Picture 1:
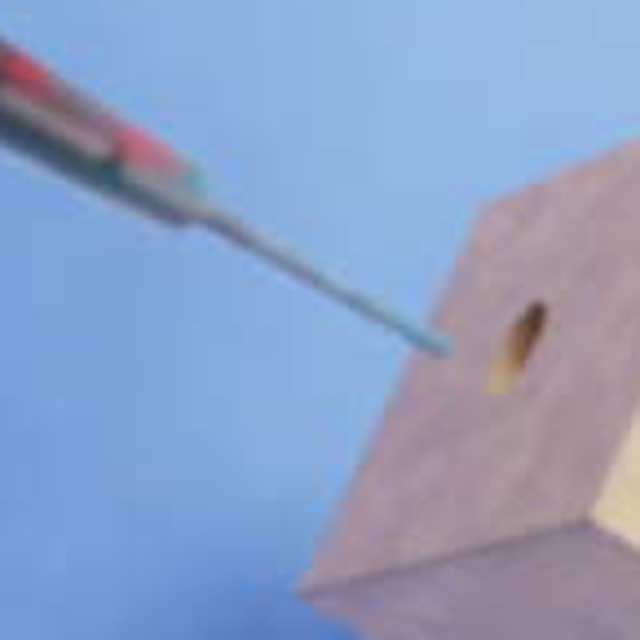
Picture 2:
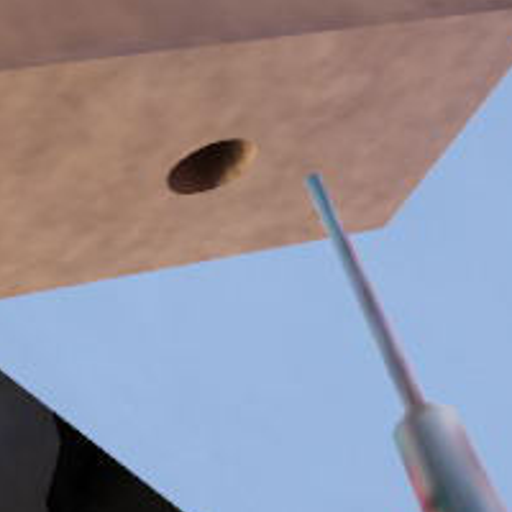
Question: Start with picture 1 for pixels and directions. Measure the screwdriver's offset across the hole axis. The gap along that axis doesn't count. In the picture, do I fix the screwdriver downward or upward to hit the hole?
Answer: Fix it upward in the picture.
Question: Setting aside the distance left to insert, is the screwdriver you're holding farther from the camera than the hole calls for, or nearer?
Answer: Farther
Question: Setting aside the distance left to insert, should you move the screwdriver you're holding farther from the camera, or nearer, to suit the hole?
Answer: Nearer
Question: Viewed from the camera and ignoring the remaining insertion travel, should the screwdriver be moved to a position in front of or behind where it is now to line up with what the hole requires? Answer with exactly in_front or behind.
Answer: in_front
